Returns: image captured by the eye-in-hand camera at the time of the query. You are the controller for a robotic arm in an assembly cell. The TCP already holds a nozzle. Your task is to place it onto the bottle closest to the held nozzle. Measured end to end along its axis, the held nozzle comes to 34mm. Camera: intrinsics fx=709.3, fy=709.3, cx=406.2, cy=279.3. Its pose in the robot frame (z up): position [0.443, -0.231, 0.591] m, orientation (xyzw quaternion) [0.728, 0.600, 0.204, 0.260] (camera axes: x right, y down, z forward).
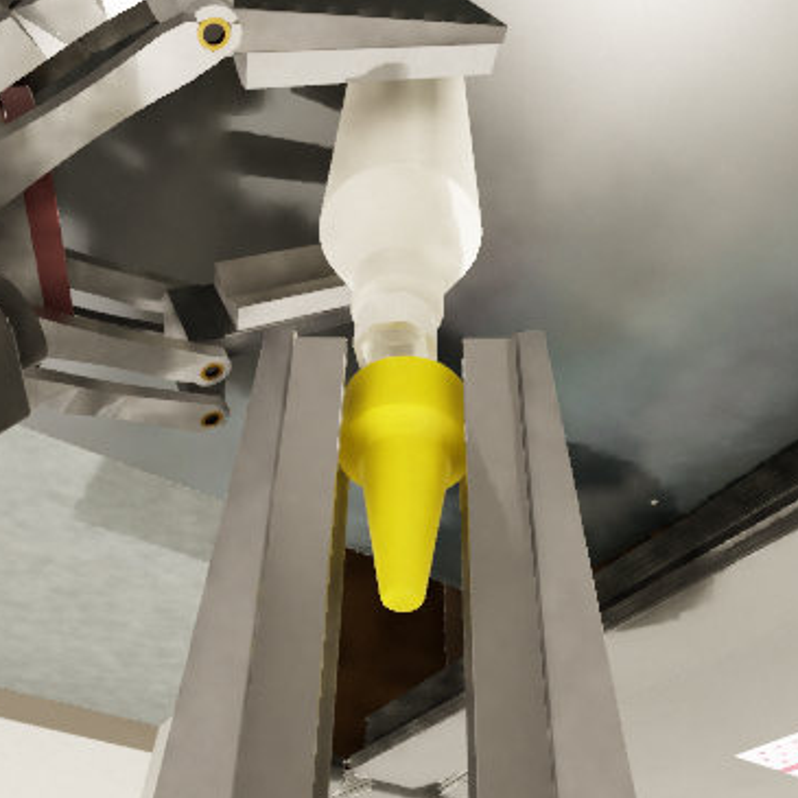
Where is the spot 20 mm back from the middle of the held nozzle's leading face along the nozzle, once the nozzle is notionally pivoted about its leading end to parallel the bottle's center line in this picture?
(403, 512)
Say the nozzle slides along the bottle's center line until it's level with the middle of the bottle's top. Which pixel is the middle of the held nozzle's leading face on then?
(407, 331)
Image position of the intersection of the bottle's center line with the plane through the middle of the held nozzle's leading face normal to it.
(392, 421)
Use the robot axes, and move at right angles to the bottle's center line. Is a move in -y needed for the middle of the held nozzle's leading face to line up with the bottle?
Yes
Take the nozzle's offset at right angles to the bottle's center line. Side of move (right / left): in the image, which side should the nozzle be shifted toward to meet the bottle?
Left
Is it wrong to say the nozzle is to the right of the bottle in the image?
No
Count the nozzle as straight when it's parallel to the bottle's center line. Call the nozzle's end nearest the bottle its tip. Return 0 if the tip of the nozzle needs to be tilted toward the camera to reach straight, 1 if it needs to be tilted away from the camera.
0
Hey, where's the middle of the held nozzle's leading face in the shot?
(405, 401)
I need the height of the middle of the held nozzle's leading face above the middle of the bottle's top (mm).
16.1
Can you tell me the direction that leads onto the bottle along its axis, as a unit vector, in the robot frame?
[0.00, 0.00, -1.00]
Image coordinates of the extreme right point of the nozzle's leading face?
(468, 402)
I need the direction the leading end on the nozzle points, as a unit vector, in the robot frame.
[0.07, -0.02, -1.00]
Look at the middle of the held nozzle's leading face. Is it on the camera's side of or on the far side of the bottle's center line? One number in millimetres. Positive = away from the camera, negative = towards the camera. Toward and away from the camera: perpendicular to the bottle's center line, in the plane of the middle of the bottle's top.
-5.1
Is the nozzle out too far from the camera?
No
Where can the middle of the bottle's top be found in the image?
(395, 352)
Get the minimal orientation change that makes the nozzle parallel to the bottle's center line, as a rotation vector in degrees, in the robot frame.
[1, 4, 0]
